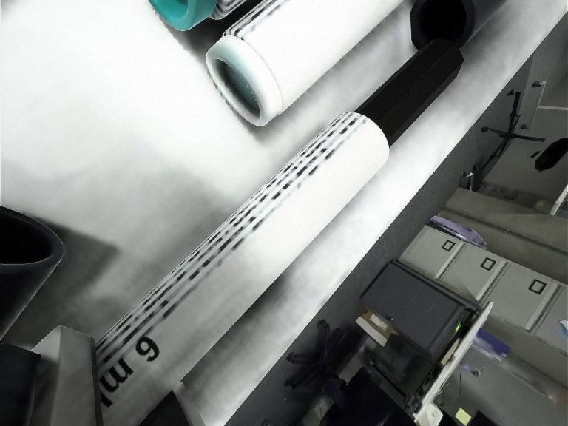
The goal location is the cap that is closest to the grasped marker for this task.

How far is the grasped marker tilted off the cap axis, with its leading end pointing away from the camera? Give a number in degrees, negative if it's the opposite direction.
1.4
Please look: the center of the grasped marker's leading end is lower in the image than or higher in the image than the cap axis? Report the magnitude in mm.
8.5 mm lower
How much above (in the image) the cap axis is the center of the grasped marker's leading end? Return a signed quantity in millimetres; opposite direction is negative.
-8.5
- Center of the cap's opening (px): (439, 23)
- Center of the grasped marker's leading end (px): (438, 62)
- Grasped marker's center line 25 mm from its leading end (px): (389, 111)
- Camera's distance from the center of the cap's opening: 10.6 cm
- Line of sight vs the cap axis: 34.1°
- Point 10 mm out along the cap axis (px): (419, 41)
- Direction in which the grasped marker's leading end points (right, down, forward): [0.69, -0.68, 0.23]
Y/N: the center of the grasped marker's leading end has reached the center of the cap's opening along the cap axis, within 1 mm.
No
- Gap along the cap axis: 8.4 mm
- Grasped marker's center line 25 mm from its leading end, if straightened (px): (387, 111)
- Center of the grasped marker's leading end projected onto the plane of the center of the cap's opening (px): (454, 47)
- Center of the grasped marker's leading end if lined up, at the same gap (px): (423, 38)
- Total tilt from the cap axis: 1.6°
